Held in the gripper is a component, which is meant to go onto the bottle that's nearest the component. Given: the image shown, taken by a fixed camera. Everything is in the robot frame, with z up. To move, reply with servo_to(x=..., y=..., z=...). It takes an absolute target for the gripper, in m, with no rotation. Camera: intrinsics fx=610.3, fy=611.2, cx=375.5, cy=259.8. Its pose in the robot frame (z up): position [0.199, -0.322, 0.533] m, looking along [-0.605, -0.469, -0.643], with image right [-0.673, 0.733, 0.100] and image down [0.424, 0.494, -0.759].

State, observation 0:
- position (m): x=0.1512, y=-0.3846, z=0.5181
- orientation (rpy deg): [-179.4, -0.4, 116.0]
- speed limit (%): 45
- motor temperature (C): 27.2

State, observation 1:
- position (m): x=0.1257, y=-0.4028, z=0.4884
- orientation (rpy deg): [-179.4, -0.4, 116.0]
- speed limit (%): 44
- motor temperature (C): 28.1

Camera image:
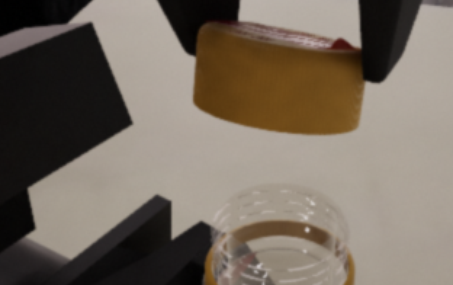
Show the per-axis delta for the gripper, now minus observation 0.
x=-0.0255, y=-0.0182, z=-0.0297
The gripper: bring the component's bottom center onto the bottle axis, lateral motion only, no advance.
servo_to(x=0.1287, y=-0.3982, z=0.4884)
